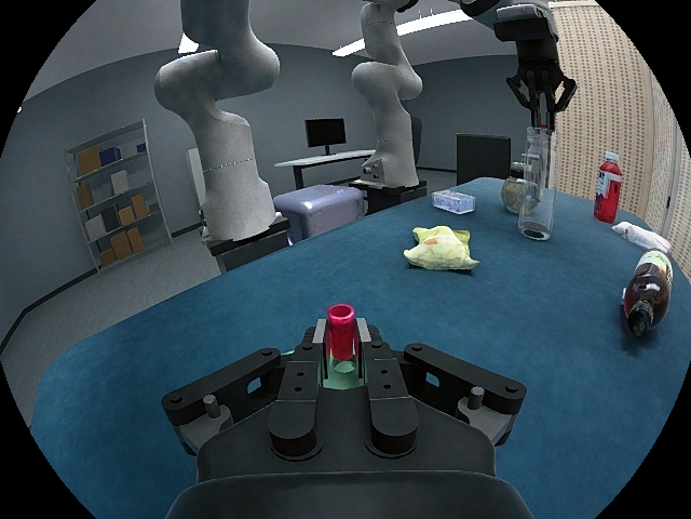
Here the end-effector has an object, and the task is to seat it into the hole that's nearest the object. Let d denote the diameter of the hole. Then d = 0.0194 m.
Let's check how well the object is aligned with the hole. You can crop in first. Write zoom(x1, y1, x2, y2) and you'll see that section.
zoom(300, 300, 410, 410)
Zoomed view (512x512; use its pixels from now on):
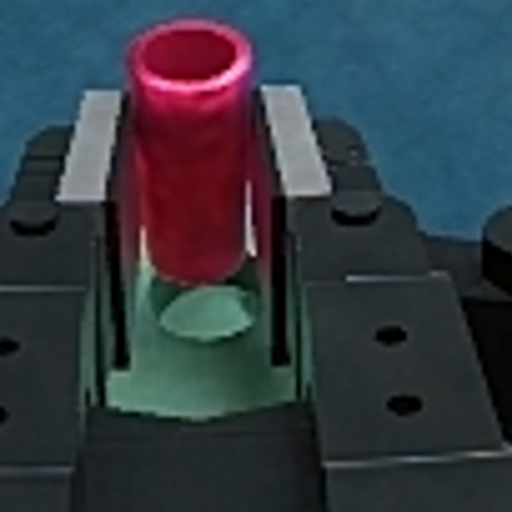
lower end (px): (196, 253)
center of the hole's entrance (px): (209, 290)
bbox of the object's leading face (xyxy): [146, 220, 246, 288]
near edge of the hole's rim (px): (217, 338)
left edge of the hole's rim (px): (147, 299)
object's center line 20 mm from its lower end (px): (192, 148)
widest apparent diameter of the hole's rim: 125 px
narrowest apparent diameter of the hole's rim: 93 px
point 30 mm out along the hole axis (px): (187, 155)
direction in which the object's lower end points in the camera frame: [0.02, 0.92, 0.38]
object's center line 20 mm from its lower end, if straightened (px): (180, 156)
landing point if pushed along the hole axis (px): (206, 311)

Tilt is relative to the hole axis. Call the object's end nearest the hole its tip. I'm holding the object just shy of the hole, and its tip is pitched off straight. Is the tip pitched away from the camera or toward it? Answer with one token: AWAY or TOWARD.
TOWARD

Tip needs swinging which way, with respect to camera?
Away from the camera.

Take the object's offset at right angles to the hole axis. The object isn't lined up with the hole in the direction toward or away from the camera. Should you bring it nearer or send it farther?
Farther

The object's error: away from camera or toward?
Toward the camera.
